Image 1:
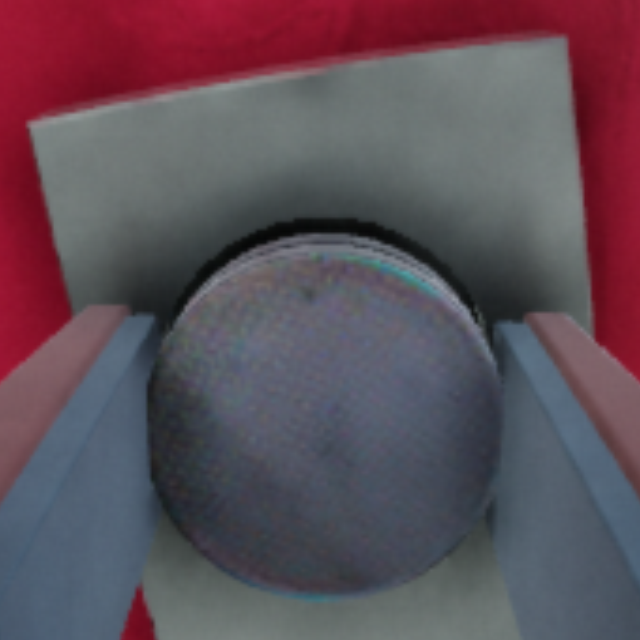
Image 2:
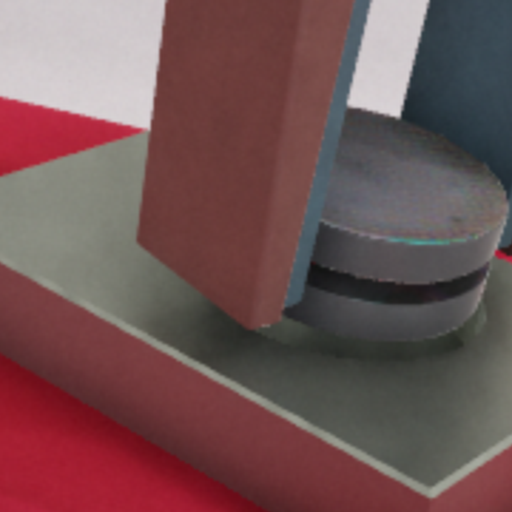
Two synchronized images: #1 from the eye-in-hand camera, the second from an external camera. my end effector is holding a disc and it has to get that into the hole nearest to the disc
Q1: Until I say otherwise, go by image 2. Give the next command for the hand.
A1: Tilt the disc's tail end 5° left and 3° away from the camera, pivoting on its leading end. Then guide it straight in.
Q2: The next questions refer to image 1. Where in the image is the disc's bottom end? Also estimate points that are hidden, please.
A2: (325, 397)
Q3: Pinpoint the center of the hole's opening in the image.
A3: (325, 381)
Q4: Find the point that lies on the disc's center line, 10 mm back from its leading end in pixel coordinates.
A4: (325, 426)
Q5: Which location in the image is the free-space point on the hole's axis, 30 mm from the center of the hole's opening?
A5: (328, 515)
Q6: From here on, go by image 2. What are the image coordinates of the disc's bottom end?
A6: (342, 262)
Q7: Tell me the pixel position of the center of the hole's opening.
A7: (342, 287)
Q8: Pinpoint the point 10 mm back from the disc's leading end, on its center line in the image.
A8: (363, 189)
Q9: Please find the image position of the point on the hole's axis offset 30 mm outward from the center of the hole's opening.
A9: (386, 49)
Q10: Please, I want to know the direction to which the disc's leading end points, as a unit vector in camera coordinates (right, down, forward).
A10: [-0.22, 0.88, 0.43]
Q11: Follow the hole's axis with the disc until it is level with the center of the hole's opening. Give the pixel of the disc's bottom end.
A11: (338, 284)
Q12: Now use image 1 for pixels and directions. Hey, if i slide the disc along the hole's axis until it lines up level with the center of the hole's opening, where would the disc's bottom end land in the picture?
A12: (325, 387)
